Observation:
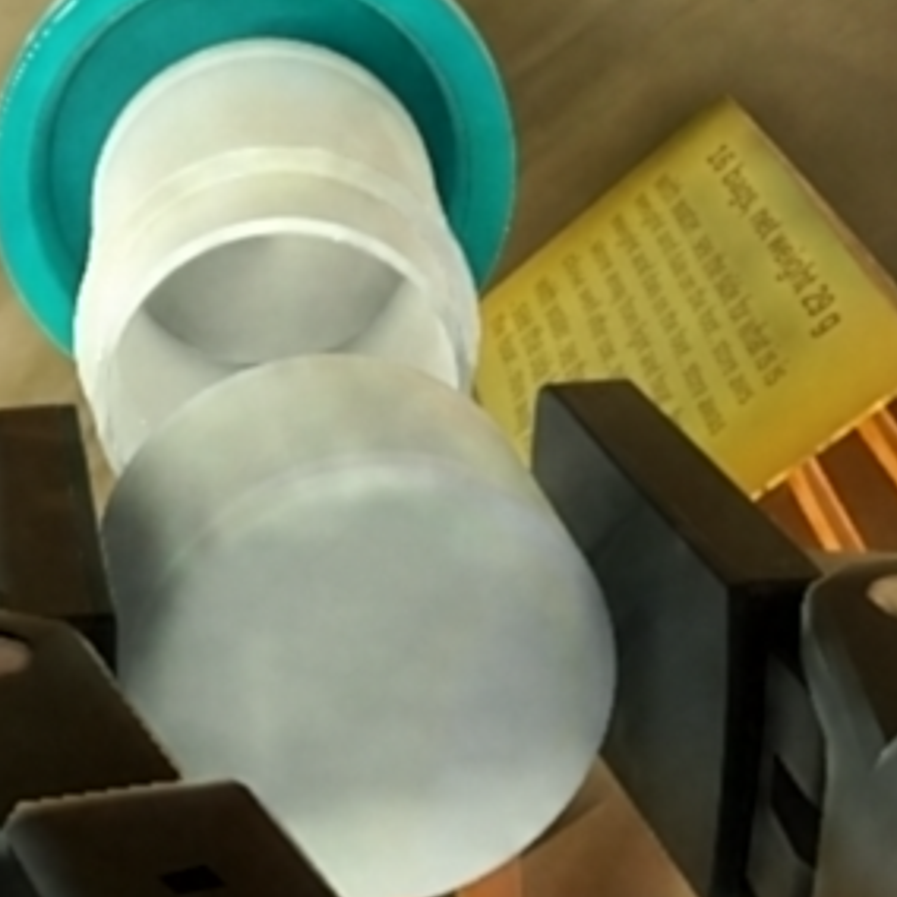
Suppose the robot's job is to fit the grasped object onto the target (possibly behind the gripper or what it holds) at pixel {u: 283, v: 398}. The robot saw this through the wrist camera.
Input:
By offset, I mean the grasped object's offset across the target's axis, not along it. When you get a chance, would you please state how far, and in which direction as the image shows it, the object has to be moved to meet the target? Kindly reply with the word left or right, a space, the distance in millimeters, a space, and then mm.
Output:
left 0.7 mm
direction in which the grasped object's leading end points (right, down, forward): [-0.07, -0.35, 0.93]
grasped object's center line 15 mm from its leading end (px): (360,666)
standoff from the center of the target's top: 1.87 cm
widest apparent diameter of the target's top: 381 px
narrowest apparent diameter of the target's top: 345 px
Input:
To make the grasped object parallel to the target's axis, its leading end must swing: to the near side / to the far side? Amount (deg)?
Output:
1 degree to the near side
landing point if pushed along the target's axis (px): (300,454)
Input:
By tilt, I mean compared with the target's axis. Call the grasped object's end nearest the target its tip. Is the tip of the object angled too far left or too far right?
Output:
Too far left
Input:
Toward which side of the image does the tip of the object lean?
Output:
Left
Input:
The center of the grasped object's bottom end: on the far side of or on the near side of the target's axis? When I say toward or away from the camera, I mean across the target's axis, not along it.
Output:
far side
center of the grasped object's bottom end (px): (316,565)
